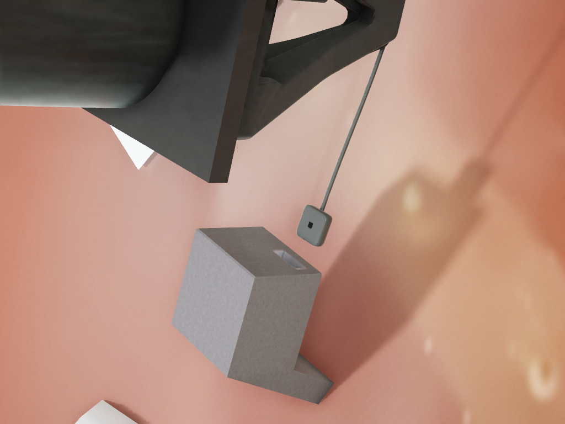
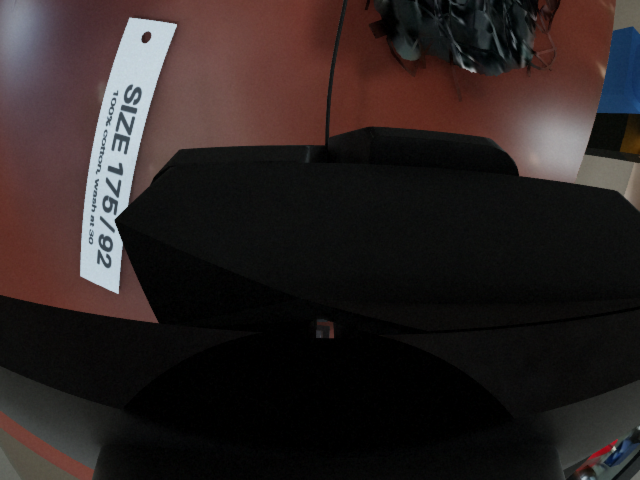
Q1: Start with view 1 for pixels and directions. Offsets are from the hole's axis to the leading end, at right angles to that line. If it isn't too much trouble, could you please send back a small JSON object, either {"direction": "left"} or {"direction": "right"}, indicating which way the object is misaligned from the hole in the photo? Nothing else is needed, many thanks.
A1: {"direction": "right"}
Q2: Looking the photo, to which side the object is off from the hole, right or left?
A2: Right
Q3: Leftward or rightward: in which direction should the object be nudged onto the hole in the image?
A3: Leftward
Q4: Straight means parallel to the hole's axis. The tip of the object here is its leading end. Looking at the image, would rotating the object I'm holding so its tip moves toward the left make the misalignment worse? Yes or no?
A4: Yes
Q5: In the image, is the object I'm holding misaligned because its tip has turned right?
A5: No
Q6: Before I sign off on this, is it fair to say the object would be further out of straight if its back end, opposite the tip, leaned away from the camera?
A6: Yes
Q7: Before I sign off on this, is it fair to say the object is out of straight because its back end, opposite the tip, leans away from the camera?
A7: Yes
